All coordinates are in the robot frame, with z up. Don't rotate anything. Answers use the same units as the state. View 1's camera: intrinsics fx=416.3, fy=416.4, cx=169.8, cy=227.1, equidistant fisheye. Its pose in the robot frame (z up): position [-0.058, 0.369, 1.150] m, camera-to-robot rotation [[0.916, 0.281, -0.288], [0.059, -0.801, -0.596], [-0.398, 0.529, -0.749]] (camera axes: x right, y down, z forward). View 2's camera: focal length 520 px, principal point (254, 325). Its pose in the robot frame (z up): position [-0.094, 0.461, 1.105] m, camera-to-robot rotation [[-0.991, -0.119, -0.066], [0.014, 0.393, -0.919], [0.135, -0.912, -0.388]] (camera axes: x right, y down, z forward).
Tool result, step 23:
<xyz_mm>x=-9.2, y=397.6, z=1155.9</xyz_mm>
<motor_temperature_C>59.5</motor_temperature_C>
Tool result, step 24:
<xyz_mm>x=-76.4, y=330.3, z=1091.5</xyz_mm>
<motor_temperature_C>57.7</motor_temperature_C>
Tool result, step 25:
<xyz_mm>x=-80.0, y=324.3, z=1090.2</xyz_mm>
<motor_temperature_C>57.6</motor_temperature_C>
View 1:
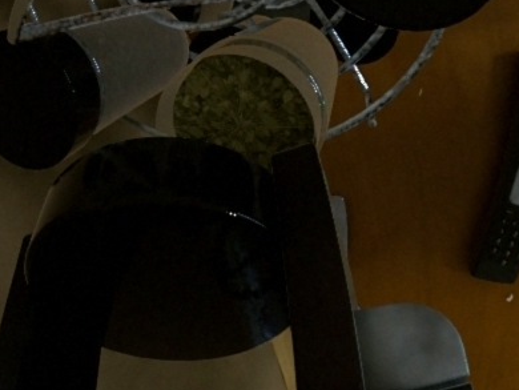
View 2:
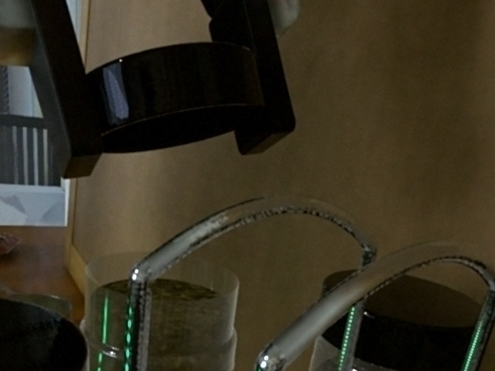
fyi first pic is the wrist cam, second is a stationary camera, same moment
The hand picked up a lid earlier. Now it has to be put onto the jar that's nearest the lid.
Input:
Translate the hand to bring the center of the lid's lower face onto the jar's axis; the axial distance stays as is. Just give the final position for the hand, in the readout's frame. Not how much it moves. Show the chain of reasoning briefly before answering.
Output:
Now at x=-80.0, y=324.3, z=1090.2
Move by x=0.2, y=6.6, z=0.0
x: -80.0 + 0.2 = -79.8
y: 324.3 + 6.6 = 330.9
z: 1090.2 + 0.0 = 1090.2
Answer: x=-79.8, y=330.9, z=1090.2
